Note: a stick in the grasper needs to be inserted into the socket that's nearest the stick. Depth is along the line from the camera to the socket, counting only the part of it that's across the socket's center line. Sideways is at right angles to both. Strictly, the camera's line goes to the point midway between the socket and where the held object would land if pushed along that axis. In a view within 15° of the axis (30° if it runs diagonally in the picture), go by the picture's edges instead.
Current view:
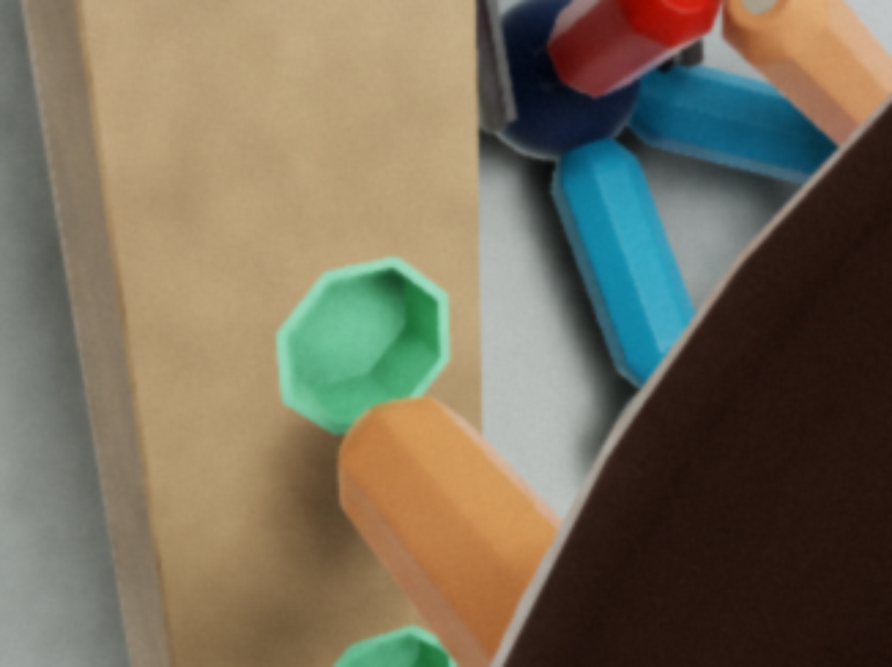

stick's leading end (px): [384, 440]
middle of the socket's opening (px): [365, 347]
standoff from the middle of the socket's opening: 15.2 mm
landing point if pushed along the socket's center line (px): [339, 386]

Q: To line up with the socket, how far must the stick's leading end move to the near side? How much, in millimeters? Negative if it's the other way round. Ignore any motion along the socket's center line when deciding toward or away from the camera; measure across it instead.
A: 1.9

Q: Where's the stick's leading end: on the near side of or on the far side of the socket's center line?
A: far side
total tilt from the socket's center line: 0.4 degrees
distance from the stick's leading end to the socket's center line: 6.3 mm
